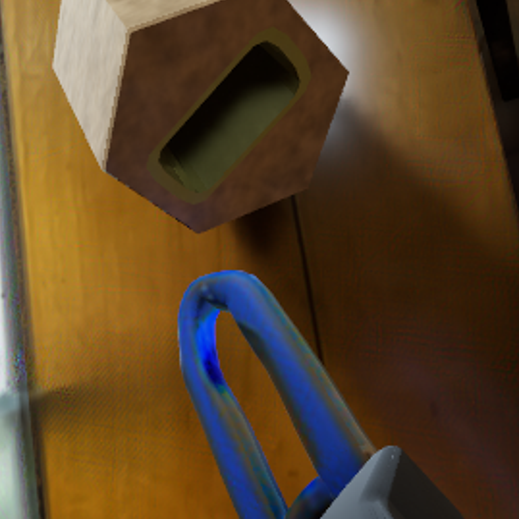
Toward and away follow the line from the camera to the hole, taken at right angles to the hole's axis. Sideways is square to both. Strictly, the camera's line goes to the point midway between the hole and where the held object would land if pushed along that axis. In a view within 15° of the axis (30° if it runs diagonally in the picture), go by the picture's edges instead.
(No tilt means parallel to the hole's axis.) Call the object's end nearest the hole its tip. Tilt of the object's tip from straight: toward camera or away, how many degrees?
Toward, 12°
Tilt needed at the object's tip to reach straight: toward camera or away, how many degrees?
Away, 12°
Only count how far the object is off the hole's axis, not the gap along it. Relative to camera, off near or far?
Far
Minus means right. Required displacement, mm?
-19.7 mm
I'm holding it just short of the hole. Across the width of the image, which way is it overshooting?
To the left.
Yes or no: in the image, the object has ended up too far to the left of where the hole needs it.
Yes
